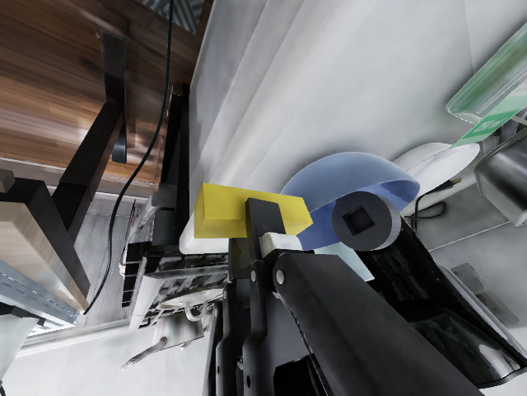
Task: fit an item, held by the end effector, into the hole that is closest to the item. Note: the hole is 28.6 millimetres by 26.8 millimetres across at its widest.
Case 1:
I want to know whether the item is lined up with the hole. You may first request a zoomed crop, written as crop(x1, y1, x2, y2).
crop(150, 70, 440, 360)
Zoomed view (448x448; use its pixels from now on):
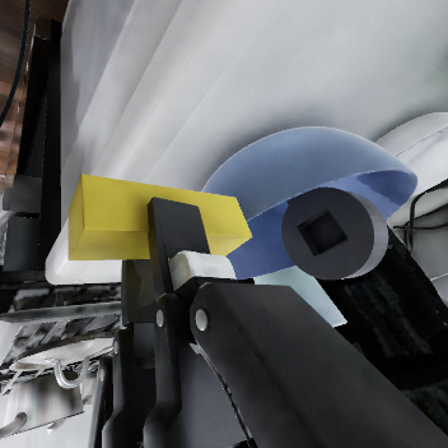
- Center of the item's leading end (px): [228, 228]
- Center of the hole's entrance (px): [320, 232]
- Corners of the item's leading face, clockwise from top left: [209, 221], [236, 196], [253, 236], [221, 258]
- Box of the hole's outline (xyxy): [296, 206, 348, 257]
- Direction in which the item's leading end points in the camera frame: [0.85, 0.11, 0.52]
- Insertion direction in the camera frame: [0.85, 0.10, 0.52]
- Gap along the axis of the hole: 96.2 mm
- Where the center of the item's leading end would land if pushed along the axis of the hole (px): [325, 232]
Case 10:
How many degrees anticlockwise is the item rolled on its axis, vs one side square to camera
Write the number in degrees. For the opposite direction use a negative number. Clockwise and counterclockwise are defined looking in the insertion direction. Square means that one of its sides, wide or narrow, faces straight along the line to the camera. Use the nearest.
32
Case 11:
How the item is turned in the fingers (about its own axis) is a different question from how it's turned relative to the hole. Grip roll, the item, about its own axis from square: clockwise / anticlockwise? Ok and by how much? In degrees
2 deg clockwise
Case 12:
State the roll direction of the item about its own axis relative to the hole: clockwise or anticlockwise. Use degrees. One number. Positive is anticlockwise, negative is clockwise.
-1
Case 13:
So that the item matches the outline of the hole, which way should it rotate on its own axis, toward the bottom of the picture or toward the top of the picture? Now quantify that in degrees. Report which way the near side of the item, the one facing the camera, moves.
1 deg up
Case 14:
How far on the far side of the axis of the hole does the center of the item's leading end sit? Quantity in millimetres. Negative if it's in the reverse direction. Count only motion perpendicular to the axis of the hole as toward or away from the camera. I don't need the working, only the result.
-3.7
